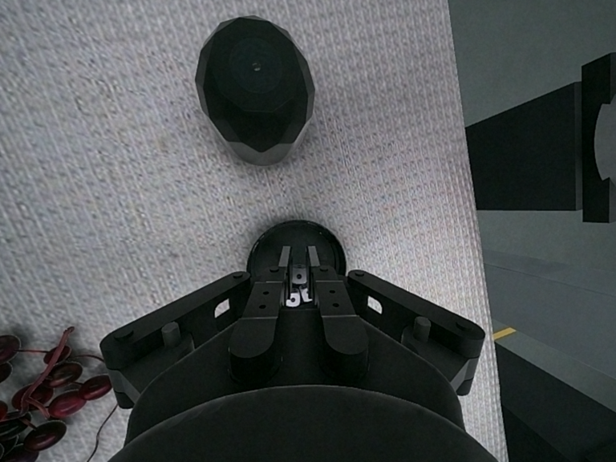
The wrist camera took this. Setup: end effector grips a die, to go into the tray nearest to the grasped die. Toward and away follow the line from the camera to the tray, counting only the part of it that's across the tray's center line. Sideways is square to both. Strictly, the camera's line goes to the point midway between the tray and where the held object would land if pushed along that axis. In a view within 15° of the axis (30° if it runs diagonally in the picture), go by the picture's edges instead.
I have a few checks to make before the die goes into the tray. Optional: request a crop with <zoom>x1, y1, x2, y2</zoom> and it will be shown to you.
<zoom>200, 160, 410, 370</zoom>
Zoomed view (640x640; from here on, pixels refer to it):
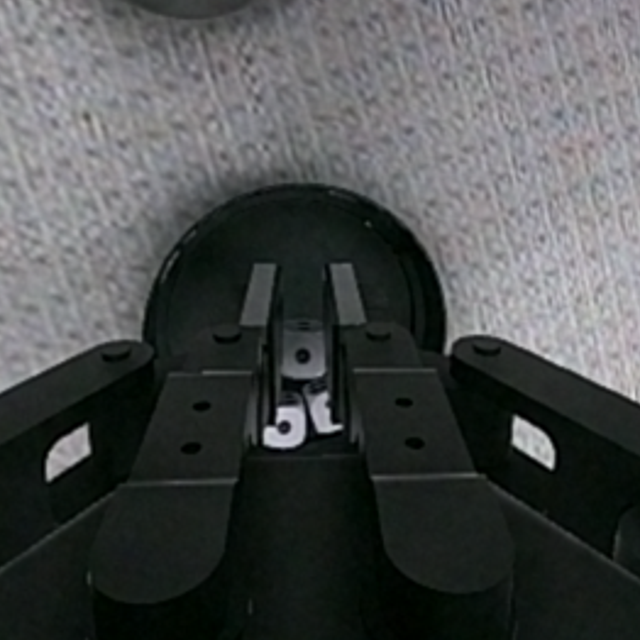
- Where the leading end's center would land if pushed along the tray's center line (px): (302, 338)
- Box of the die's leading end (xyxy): [280, 318, 325, 361]
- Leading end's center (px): (303, 340)
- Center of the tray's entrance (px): (301, 336)
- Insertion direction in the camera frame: [-0.18, -0.10, 0.98]
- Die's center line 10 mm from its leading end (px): (302, 354)
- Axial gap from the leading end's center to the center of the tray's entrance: 1.4 mm
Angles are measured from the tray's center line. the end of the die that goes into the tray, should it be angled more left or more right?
left
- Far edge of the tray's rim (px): (363, 460)
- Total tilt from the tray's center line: 9°
